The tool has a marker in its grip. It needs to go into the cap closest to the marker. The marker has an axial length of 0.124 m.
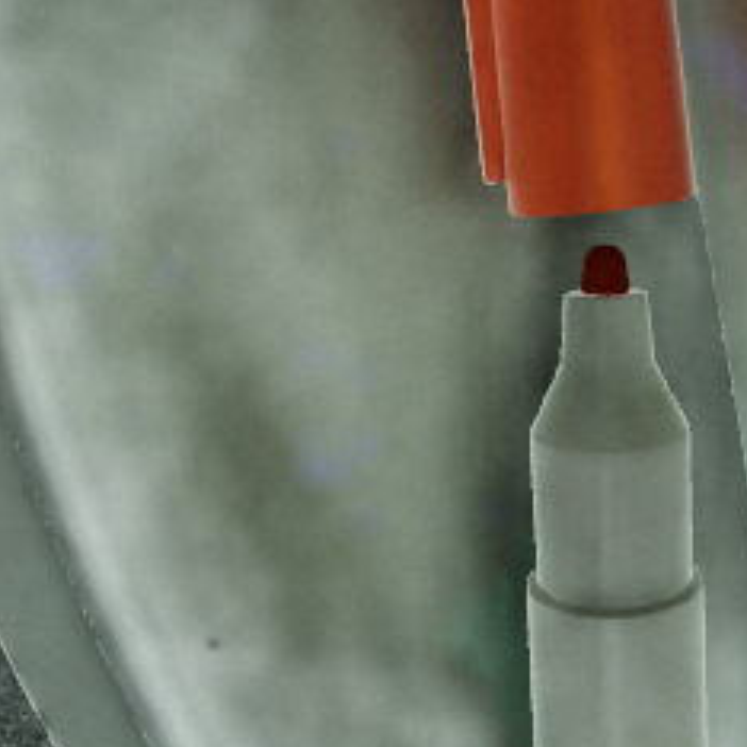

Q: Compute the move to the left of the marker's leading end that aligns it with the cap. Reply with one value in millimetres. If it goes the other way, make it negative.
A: -0.3
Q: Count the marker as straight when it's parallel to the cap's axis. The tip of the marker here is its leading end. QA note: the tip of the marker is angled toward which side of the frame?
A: Right
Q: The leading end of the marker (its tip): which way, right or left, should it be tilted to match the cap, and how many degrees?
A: Left, 5°
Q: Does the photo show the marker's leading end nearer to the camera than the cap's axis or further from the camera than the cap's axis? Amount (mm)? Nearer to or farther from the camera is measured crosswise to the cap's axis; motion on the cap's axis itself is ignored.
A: Hard to tell from this view: probably between 5.0 mm nearer and 8.0 mm further. A closer look or another angle would help.
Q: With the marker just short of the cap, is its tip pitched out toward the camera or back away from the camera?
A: Back away from the camera
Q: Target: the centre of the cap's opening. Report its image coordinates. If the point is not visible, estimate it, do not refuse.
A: [603, 202]
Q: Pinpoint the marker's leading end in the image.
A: [604, 244]
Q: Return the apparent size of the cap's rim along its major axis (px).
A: 164 px
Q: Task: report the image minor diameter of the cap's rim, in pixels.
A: 14 px
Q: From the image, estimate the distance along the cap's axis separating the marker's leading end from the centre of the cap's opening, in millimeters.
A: 3.3 mm
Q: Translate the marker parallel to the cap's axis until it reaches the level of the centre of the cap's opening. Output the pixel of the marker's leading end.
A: [600, 205]
